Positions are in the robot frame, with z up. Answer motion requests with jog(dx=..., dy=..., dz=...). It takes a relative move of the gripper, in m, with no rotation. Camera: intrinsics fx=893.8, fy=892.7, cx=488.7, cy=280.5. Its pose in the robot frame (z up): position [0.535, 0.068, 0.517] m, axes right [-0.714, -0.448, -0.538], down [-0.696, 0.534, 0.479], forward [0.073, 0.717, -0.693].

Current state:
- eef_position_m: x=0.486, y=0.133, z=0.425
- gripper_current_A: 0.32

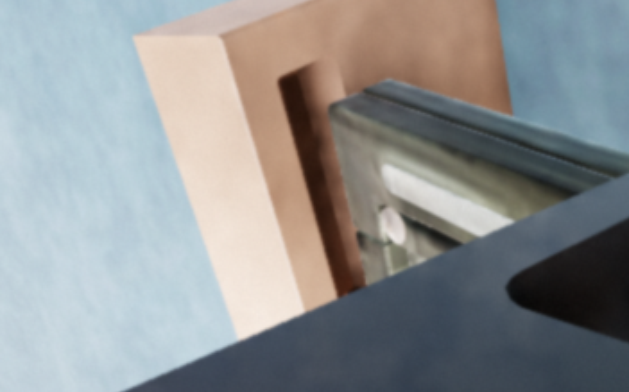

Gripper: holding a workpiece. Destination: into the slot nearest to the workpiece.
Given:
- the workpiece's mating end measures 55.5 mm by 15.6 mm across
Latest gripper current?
0.32 A
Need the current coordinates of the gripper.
x=0.486, y=0.133, z=0.425
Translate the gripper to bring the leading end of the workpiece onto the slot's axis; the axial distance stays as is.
jog(dx=0.004, dy=-0.004, dz=0.006)
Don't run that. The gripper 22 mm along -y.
jog(dx=0.000, dy=-0.022, dz=0.000)
